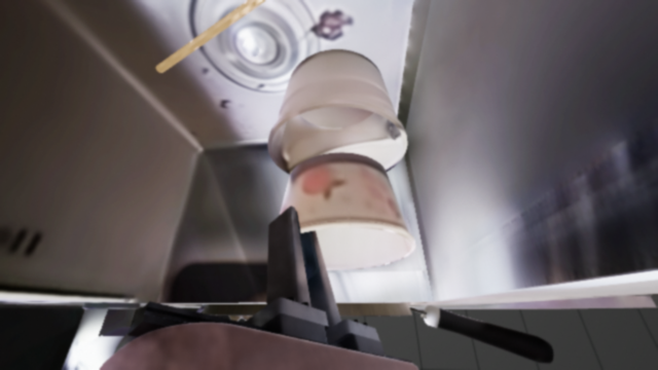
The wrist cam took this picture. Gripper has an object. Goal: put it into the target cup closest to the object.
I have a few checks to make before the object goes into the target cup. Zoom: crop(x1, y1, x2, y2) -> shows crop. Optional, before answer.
crop(220, 20, 480, 280)
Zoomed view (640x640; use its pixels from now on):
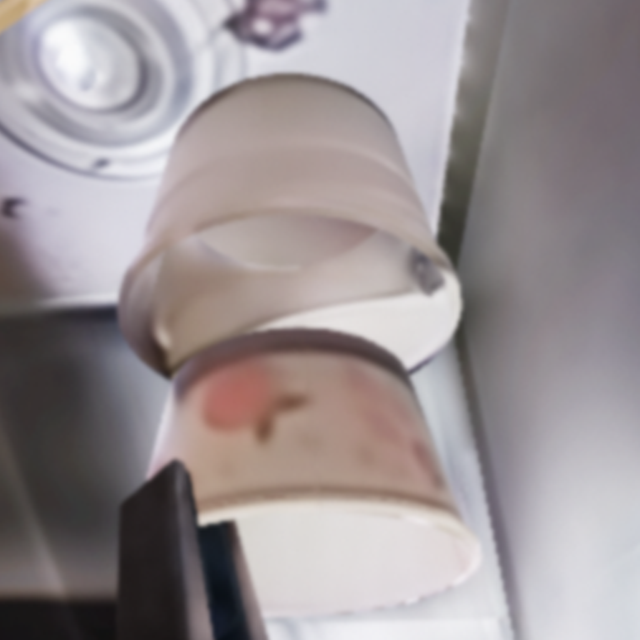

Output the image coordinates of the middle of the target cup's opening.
(288, 330)

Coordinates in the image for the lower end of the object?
(290, 403)

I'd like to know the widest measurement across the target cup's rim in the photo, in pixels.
324 px

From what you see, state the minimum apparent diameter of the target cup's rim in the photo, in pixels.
188 px

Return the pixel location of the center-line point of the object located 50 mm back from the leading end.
(296, 529)

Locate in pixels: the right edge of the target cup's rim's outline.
(448, 326)

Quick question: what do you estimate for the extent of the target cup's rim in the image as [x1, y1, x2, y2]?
[127, 214, 451, 403]

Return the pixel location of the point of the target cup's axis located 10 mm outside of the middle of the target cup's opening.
(288, 352)

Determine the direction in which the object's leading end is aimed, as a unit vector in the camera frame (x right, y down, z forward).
[-0.02, -0.85, 0.53]

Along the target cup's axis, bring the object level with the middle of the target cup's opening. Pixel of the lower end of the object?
(289, 341)

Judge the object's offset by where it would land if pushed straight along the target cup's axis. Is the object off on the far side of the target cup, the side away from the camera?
Yes

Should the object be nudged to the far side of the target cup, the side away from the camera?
No

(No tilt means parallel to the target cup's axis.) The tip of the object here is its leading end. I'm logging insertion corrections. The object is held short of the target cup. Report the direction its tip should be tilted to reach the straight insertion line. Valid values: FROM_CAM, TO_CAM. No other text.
TO_CAM

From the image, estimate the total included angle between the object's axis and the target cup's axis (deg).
5°
